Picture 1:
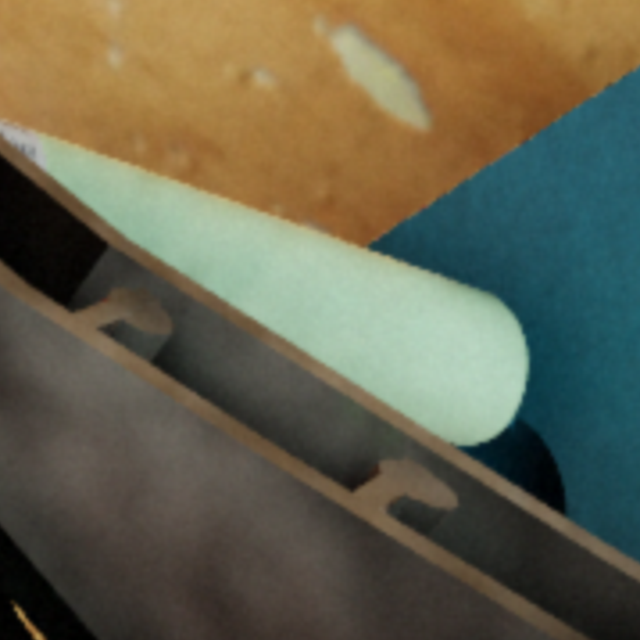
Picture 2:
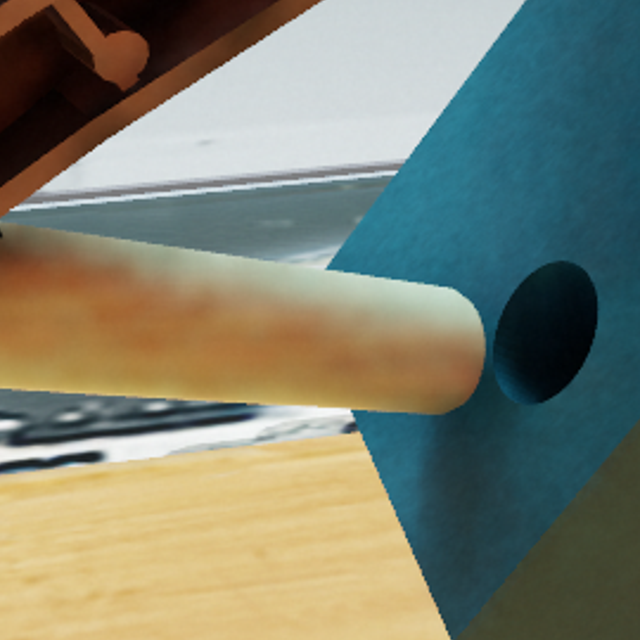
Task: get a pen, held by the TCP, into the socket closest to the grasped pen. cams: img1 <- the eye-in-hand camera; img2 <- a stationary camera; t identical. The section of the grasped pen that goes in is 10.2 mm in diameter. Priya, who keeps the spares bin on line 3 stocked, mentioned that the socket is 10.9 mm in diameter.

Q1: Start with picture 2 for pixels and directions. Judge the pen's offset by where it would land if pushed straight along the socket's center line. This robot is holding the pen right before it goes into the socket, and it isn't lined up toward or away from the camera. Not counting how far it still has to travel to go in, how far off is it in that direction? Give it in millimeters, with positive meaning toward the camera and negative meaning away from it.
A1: -6 mm
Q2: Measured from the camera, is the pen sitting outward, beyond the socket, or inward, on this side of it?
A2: Outward
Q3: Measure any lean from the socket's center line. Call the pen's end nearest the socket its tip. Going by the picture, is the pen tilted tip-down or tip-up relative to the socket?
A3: tip-up
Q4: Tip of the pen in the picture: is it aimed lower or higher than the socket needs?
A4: higher
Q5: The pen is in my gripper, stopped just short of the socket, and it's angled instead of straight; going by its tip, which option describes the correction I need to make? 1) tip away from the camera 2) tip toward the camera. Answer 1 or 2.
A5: 2
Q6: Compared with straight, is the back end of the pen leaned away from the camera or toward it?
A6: Toward the camera
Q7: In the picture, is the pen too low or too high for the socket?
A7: It's too low in the picture.
